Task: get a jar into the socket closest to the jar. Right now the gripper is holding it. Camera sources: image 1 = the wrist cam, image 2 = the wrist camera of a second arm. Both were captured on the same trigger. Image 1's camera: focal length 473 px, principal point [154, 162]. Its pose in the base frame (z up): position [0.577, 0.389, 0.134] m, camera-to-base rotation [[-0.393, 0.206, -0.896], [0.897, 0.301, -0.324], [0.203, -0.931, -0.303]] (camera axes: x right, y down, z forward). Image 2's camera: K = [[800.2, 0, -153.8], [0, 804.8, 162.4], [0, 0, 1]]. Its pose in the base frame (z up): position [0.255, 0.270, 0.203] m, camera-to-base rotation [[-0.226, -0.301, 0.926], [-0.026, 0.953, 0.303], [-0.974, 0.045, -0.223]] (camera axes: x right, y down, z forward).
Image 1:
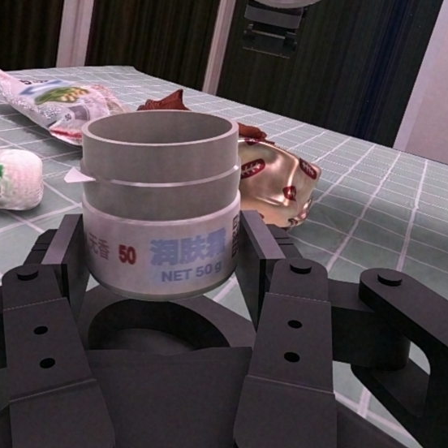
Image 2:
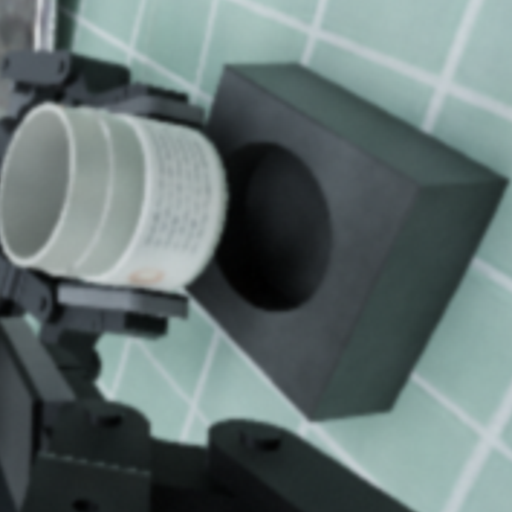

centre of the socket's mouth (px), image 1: [161, 342]
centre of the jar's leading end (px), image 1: [161, 263]
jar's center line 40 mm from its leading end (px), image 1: [160, 144]
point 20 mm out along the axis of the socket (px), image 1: [174, 293]
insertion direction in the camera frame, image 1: [-0.20, 0.93, 0.30]
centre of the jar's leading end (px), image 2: [176, 211]
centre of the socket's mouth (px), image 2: [263, 226]
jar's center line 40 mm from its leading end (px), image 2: [51, 187]
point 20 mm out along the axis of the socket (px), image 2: [205, 230]
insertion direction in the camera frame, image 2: [0.97, -0.04, 0.22]
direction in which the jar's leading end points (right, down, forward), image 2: [0.96, 0.18, 0.21]
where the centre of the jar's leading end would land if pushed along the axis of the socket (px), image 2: [262, 205]
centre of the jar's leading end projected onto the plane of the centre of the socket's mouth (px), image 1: [143, 338]
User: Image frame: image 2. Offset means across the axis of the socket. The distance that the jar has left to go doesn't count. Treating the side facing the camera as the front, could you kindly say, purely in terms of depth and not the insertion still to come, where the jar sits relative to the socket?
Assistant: In front of it
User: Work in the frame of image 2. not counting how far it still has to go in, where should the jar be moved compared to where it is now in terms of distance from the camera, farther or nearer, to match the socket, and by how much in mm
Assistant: farther, 1 mm
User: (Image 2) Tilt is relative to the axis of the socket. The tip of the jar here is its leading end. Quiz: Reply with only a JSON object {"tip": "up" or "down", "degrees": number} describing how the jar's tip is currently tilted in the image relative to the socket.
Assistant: {"tip": "down", "degrees": 13}
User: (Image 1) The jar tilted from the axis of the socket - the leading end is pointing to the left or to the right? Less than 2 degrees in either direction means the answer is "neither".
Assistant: right
